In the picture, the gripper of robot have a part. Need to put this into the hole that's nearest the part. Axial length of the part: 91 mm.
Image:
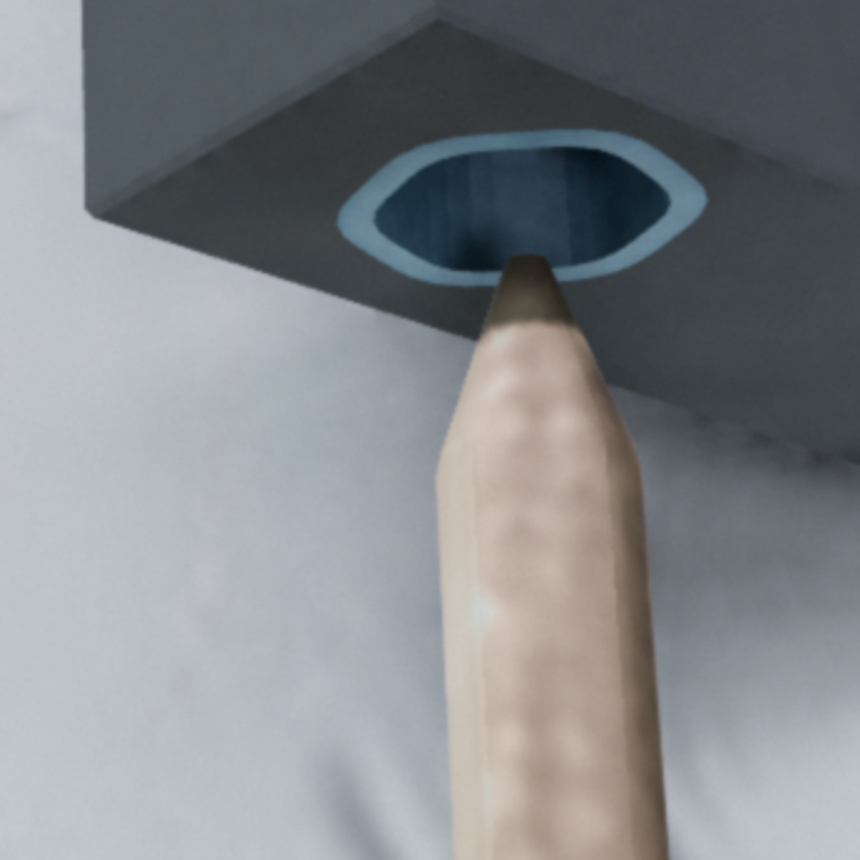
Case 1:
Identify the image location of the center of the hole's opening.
(522, 212)

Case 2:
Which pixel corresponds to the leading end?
(526, 263)

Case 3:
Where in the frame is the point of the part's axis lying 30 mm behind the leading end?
(555, 749)

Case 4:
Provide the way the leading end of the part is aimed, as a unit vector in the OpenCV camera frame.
[-0.05, -0.95, 0.32]

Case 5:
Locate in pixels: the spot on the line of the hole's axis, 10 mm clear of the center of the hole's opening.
(532, 369)

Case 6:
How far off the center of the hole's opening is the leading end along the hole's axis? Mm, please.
2 mm

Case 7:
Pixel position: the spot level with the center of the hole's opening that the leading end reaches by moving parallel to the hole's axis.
(524, 232)

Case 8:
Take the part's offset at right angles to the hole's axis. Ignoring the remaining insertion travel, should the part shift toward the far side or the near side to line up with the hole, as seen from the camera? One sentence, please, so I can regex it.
It should shift toward the near side.

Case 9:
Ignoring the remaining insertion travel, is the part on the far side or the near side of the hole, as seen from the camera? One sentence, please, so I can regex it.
It is on the far side.
